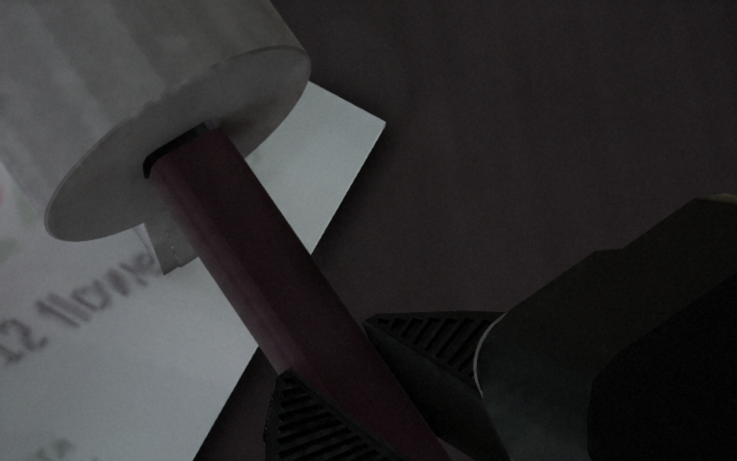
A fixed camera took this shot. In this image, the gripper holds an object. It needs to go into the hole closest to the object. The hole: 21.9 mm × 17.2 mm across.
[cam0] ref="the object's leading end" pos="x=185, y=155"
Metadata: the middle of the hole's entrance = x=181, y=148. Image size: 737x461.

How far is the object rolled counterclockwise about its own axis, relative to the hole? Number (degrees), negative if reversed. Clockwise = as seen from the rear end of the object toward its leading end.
-9.2
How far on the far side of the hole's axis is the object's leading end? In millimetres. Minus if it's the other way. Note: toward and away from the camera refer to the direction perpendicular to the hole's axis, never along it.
-1
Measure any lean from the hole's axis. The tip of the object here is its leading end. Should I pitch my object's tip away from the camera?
Yes.
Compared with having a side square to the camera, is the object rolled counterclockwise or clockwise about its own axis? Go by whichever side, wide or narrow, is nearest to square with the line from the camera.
clockwise
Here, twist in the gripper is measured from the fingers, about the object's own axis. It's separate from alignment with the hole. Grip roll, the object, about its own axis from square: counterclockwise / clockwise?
clockwise
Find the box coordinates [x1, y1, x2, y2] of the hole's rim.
[142, 116, 219, 179]
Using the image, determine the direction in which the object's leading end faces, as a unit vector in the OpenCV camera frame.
[-0.56, -0.80, 0.21]
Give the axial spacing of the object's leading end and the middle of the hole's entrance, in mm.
2
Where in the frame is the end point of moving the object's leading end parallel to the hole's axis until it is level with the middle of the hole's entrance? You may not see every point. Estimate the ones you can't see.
x=180, y=148
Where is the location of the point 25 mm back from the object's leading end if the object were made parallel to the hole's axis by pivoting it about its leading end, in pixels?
x=241, y=237
